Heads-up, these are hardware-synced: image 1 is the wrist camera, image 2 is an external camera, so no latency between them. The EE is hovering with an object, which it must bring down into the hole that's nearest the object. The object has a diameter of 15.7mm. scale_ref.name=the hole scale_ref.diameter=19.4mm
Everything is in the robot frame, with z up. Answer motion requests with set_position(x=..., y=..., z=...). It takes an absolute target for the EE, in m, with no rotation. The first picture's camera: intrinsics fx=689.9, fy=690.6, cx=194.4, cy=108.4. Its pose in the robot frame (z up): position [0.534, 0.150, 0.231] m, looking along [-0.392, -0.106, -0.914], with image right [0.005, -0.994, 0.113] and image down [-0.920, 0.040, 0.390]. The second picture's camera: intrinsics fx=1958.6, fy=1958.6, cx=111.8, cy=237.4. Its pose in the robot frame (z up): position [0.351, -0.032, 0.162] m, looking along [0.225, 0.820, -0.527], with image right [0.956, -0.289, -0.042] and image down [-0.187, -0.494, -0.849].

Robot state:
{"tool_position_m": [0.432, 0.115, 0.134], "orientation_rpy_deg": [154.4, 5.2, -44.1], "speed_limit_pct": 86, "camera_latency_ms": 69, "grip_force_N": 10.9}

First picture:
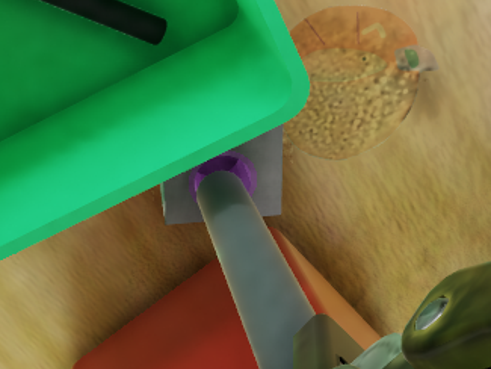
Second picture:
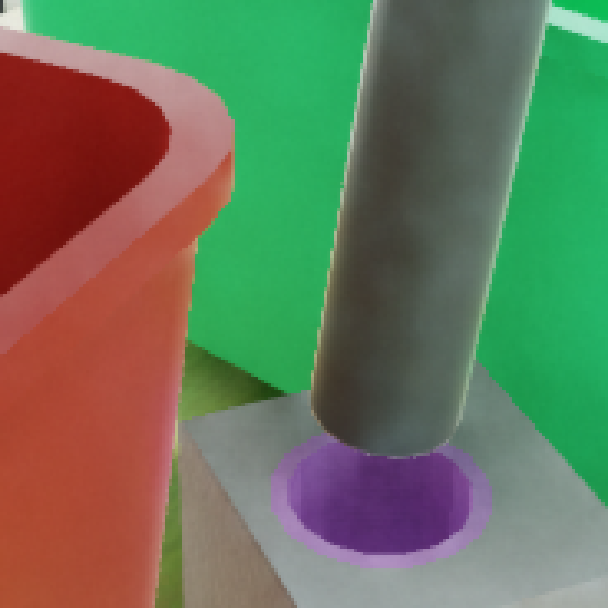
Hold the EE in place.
set_position(x=0.432, y=0.115, z=0.134)
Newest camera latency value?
69 ms
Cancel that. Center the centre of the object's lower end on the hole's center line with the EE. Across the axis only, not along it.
set_position(x=0.431, y=0.113, z=0.134)
